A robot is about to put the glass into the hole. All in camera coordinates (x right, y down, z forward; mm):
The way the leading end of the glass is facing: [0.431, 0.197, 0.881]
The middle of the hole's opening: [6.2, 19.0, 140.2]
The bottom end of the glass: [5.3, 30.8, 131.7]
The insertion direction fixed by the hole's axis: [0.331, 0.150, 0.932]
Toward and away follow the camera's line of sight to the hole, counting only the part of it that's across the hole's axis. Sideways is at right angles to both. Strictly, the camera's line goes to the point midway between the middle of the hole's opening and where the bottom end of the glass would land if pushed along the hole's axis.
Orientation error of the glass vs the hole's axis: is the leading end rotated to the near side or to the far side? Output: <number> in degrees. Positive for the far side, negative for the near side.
-6.0

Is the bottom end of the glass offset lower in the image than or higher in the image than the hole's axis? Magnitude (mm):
Lower, 13.0 mm

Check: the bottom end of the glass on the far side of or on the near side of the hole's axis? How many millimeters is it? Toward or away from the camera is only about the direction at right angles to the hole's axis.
Near side, 0.3 mm

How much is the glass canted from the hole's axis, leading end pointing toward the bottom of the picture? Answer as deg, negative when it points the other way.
3.6
